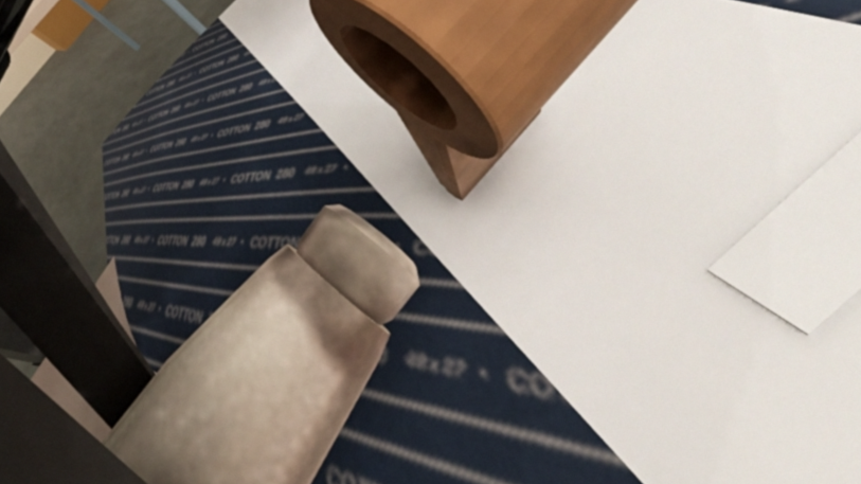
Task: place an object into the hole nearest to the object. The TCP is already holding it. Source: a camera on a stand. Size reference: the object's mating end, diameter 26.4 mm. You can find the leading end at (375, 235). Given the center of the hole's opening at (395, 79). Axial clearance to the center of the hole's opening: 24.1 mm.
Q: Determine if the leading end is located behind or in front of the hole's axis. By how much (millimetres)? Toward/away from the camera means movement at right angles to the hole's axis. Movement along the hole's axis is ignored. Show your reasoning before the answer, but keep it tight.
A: Leading end at (375, 235), hole at (395, 79)
Gap along the axis ≈ 24.1 mm
Pushed straight in, it lands at (459, 143)
Its miss has a component of 7.8 px away from the viewer
Scale that way ≈ 1.3 px/mm
Offset = 7.8 / 1.3 = 6.0 mm
Answer: behind, 6.0 mm
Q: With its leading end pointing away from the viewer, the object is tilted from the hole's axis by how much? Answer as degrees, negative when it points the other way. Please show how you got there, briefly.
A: If it were straight, the object would be seen about 93° from end-on
It's seen about 84° from end-on
Its tail end leans 93 - 84 = 9° toward the viewer, so its leading end points away from the viewer
Answer: +9
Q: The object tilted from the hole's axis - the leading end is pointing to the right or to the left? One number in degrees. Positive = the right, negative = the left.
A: -4
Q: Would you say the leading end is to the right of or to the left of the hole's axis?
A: right
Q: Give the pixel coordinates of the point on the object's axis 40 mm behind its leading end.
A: (235, 419)
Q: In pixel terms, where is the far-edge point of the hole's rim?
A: (389, 96)
